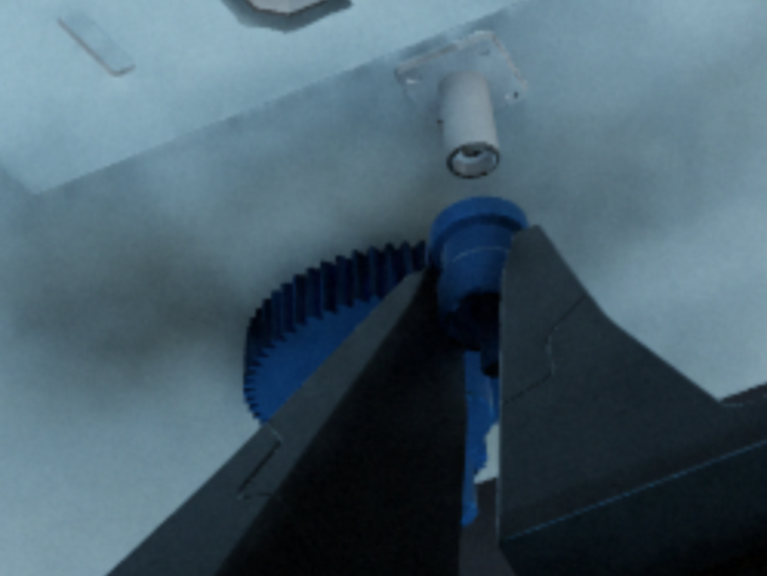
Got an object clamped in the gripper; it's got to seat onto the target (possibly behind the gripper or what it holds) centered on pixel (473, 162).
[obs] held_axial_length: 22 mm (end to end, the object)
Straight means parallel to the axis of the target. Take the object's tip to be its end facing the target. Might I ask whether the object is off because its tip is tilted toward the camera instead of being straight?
No
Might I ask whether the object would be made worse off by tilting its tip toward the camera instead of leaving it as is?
No
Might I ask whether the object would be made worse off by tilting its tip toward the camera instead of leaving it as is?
No
